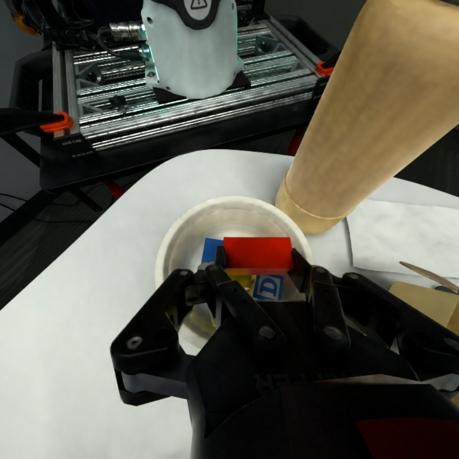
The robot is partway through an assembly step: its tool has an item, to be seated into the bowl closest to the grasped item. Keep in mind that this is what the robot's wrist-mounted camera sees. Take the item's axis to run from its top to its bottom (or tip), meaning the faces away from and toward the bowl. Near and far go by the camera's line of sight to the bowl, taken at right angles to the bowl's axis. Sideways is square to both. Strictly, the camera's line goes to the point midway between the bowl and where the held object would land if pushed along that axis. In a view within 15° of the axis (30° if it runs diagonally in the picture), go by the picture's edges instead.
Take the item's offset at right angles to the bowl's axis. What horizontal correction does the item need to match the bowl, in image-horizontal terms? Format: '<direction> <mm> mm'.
left 15.3 mm
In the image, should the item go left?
Yes
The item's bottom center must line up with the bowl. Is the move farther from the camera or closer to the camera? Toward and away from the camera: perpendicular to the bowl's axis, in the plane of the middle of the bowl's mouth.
closer
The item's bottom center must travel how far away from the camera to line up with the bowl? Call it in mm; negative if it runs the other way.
-7.4
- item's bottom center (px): (253, 260)
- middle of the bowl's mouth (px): (236, 262)
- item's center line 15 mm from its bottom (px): (256, 256)
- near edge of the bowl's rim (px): (205, 338)
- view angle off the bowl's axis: 15 degrees
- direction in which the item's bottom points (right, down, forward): [-0.04, 0.44, 0.90]
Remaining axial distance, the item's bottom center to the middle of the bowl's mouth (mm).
Hard to tell from nearly end-on: about 0 to 15 mm. A side view would help.
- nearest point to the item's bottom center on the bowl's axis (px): (236, 261)
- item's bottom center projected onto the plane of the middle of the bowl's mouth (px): (253, 261)
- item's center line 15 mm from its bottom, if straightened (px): (255, 256)
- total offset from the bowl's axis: 17.0 mm
